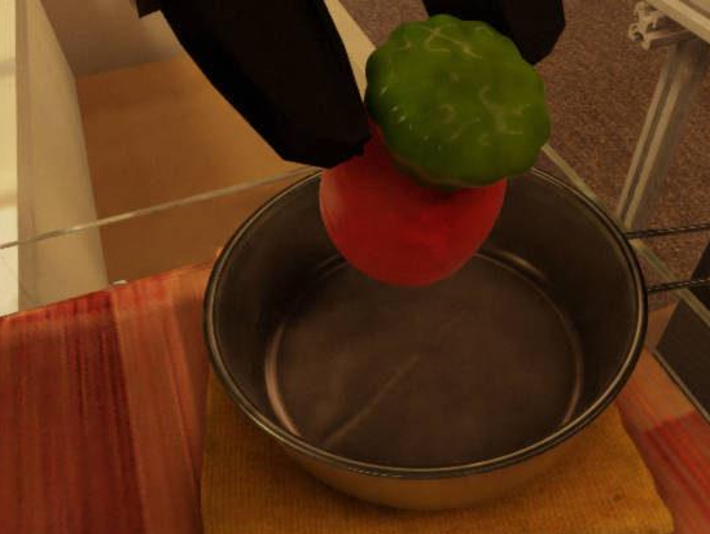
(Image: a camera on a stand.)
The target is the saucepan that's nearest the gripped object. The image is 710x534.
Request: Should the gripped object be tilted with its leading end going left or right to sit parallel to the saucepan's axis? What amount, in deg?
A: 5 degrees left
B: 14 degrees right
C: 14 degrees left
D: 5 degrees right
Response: B
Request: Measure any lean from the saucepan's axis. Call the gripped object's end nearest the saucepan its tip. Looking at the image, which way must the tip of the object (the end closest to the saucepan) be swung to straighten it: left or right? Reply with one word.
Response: right
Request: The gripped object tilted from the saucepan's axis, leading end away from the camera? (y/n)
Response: yes
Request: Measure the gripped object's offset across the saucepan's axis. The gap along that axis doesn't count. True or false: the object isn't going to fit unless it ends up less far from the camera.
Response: True
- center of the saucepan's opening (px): (422, 275)
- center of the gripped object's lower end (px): (400, 207)
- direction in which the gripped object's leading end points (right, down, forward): [-0.23, 0.31, 0.92]
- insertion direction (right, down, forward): [0.01, 0.65, 0.76]
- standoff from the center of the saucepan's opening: 11.0 mm
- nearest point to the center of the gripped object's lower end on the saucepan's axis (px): (423, 238)
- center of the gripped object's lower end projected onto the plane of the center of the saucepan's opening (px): (401, 243)
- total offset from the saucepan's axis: 11.2 mm
